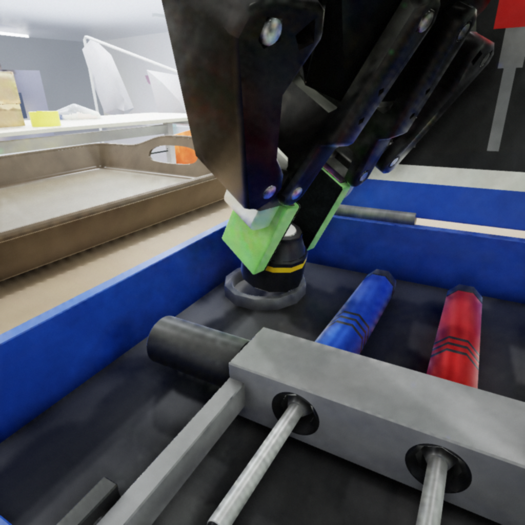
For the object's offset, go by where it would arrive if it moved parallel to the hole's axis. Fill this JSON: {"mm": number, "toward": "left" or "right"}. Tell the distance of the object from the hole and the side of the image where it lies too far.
{"mm": 3.0, "toward": "right"}
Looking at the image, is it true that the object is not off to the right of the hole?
No
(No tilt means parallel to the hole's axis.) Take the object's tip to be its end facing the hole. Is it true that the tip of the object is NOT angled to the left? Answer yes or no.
no
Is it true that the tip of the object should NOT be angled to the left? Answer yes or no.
yes
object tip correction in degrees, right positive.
9
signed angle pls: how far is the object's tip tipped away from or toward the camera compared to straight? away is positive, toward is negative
+8°
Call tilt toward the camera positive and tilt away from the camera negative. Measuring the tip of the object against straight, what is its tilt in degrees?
-8°
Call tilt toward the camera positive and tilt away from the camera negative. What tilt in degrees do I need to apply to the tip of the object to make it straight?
+8°
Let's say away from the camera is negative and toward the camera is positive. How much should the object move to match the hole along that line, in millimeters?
-3.1 mm
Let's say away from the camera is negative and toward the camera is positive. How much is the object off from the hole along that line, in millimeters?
+3.1 mm
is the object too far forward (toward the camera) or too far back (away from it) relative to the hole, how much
too far forward, 3.1 mm
